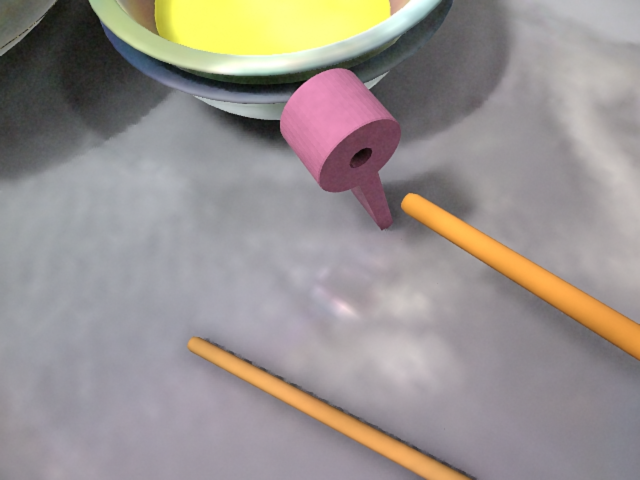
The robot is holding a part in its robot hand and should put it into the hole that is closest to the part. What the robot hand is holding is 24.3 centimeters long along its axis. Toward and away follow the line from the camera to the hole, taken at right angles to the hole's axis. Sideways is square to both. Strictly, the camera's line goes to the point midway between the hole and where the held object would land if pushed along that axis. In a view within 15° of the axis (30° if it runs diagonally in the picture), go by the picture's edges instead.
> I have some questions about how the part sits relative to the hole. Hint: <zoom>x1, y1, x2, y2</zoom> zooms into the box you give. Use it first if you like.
<zoom>260, 60, 500, 300</zoom>
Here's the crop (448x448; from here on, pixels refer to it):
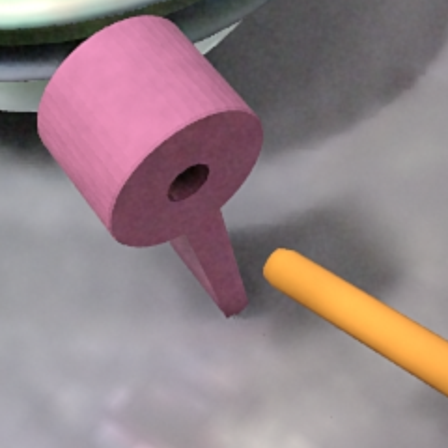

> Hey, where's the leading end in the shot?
(273, 262)

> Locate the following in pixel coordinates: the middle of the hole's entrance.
(188, 182)

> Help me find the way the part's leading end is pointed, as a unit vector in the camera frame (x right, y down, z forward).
[-0.70, -0.52, 0.49]

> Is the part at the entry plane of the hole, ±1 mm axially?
no

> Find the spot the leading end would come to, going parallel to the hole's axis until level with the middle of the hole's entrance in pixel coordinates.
(189, 161)

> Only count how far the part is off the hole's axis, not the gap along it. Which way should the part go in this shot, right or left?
It should go left.

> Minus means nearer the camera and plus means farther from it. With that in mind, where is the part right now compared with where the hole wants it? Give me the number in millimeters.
-5.4 mm

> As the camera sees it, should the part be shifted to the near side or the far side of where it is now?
the far side

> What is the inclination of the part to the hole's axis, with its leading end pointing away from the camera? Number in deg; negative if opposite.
4

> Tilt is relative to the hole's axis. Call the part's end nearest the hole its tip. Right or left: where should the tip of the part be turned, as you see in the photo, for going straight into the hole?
right

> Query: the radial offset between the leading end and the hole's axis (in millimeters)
5.9 mm
